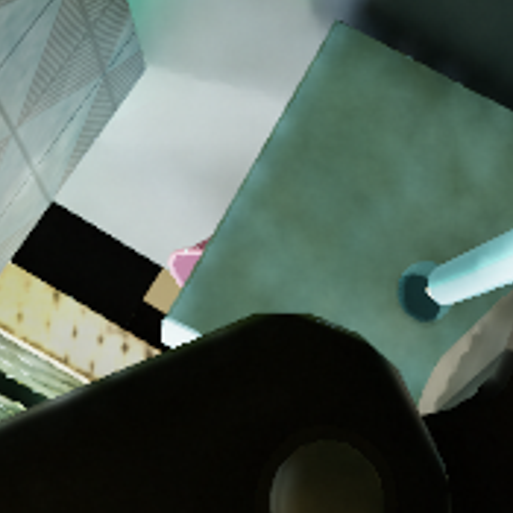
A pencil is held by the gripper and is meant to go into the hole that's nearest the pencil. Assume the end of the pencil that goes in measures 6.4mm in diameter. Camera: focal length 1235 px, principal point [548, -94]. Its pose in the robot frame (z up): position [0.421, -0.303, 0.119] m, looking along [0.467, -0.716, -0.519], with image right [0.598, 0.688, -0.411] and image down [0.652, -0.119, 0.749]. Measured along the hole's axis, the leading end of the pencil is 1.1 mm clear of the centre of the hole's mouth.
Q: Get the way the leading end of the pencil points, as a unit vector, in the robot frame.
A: [0.47, -0.88, -0.06]

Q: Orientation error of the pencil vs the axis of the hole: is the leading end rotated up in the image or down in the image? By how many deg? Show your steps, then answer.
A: Leading end at [429, 291]
50 mm back along its center line: [499, 261]
If it were straight, that would be at [495, 236]
The difference has a component of 25.3 px down in the image
At about 6.64 px/mm, that's 25.3 / 6.64 = 3.8 mm
Its rear end leans asin(3.8 / 50) = 4° that way, so its leading end points up in the image
Answer: 4° up

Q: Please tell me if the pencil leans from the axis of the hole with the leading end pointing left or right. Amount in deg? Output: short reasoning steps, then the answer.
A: Leading end at [429, 291]
50 mm back along its center line: [499, 261]
If it were straight, that would be at [495, 236]
The difference has a component of 4.6 px right
At about 6.34 px/mm, that's 4.6 / 6.34 = 0.7 mm
Its rear end leans asin(0.7 / 50) = 1° that way, so its leading end points left
Answer: 1° left

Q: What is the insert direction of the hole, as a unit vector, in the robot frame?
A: [0.51, -0.86, 0.00]

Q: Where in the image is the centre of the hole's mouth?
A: [426, 291]

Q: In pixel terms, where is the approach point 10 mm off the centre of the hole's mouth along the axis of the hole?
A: [437, 281]

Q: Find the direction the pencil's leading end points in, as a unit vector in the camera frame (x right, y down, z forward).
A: [-0.30, 0.37, 0.88]

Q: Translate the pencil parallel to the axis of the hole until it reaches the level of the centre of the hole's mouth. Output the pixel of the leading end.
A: [428, 292]
